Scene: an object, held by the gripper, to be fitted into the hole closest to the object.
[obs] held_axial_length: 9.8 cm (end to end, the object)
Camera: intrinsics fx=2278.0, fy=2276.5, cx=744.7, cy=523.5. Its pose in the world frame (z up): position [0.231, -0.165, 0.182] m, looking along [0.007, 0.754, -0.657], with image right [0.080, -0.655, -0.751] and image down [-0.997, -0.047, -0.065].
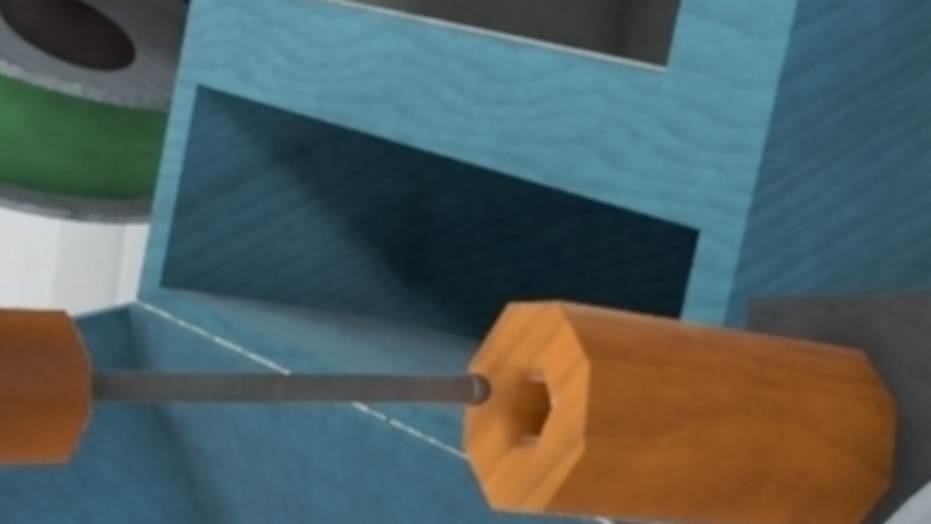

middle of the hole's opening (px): [523, 406]
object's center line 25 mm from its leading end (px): [281, 388]
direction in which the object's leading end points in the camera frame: [0.75, -0.03, 0.66]
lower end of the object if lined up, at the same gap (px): [516, 405]
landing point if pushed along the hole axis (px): [495, 390]
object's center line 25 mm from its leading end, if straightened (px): [281, 363]

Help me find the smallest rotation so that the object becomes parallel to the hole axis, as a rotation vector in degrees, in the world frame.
[-1, 6, 0]

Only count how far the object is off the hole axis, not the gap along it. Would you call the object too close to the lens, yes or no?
No

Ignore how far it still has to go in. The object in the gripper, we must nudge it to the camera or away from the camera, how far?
To the camera, 5.4 mm.

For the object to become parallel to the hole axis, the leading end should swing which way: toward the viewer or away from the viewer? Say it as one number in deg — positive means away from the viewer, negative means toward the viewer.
-1

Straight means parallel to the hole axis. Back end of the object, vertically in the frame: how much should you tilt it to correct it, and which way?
6°, up

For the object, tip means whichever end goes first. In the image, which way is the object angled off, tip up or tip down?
Tip up

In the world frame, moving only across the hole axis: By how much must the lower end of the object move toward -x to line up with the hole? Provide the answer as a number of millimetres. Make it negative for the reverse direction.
+1.7

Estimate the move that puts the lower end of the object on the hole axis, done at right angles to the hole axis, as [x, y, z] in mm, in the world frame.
[-1.7, -5.3, 0.0]

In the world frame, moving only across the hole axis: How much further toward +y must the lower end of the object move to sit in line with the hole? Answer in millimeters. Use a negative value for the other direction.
-5.3
